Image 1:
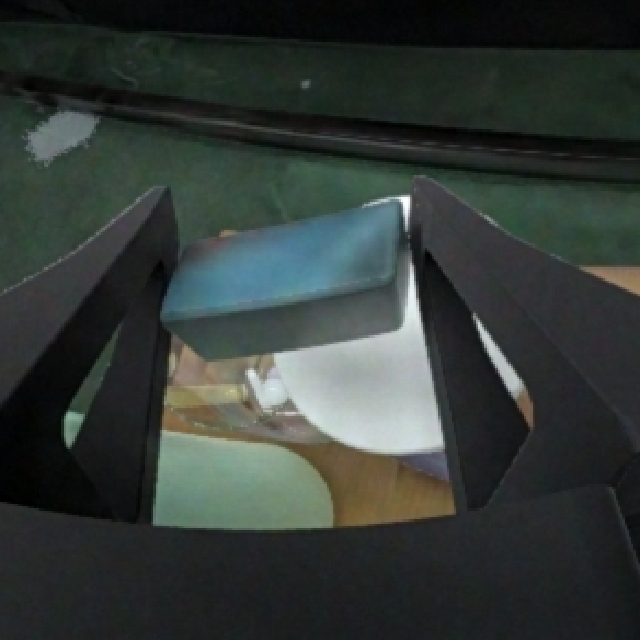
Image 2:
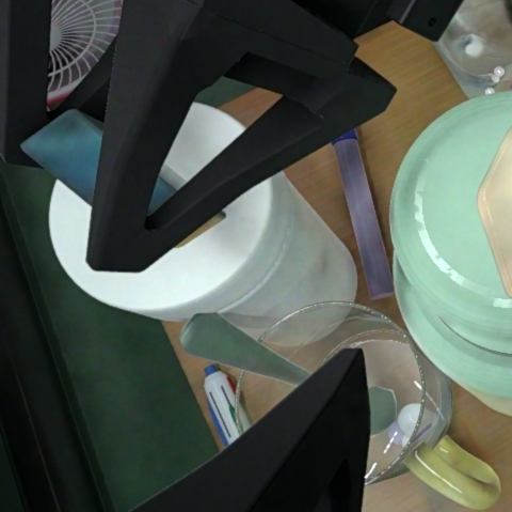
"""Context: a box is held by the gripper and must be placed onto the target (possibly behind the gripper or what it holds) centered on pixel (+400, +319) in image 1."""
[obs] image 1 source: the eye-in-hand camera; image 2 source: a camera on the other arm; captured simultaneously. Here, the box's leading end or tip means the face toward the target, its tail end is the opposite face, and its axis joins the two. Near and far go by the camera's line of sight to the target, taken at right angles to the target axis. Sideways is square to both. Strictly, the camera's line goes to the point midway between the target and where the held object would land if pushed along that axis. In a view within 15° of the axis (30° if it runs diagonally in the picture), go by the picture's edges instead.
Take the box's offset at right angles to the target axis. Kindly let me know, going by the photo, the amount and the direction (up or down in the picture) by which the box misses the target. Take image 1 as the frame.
Down, 4.1 mm

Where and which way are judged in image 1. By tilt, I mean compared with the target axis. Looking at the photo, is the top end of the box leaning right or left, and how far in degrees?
Right, 6.3°

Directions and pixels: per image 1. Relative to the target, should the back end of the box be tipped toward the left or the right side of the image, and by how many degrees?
Toward the left side, 6.3 degrees

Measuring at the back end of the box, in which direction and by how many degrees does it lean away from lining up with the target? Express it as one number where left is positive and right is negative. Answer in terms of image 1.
-6.3°

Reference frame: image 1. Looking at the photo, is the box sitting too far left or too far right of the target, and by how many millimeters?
Too far left, 13.7 mm

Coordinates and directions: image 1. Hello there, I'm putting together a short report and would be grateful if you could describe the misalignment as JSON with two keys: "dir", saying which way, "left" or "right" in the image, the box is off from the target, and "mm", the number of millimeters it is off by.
{"dir": "left", "mm": 13.7}

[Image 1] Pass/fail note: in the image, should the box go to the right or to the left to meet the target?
To the right

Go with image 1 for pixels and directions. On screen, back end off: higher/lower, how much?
Higher, 7.0°
